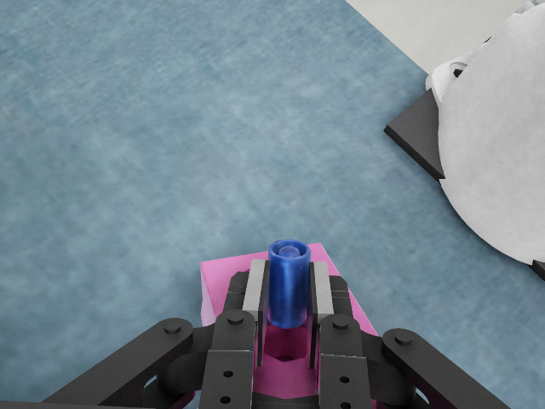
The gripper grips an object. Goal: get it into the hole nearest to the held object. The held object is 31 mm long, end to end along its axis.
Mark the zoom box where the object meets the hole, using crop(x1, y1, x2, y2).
crop(200, 210, 370, 380)
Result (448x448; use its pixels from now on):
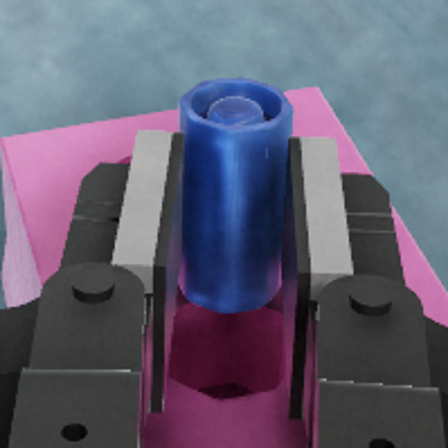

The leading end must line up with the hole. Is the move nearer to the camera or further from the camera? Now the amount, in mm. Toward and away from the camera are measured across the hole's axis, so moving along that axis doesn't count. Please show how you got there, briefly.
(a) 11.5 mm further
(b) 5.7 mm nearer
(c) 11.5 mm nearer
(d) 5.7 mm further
Leading end at (228, 283), hole at (228, 345)
Gap along the axis ≈ 1.4 mm
Pushed straight in, it lands at (228, 290)
Its miss has a component of 55.2 px further from the camera
Scale that way ≈ 4.81 px/mm
Offset = 55.2 / 4.81 = 11.5 mm
Final answer: c

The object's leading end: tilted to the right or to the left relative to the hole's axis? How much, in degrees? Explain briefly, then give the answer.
Leading end at (228, 283)
30 mm back along its center line: (236, 109)
If it were straight, that would be at (233, 124)
The difference has a component of 2.4 px to the right
At about 7.07 px/mm, that's 2.4 / 7.07 = 0.3 mm
Its back end leans asin(0.3 / 30) = 1° that way, so its leading end points to the left
Final answer: Left, 1°

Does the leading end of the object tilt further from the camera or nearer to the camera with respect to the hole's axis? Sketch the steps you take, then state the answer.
If it were straight, the object would be seen about 47° from end-on
It's seen about 55° from end-on
Its back end leans 55 - 47 = 8° further from the camera, so its leading end points nearer to the camera
Final answer: Nearer
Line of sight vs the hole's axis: 45°
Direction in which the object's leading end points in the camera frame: [-0.03, 0.92, 0.40]
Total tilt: 8°
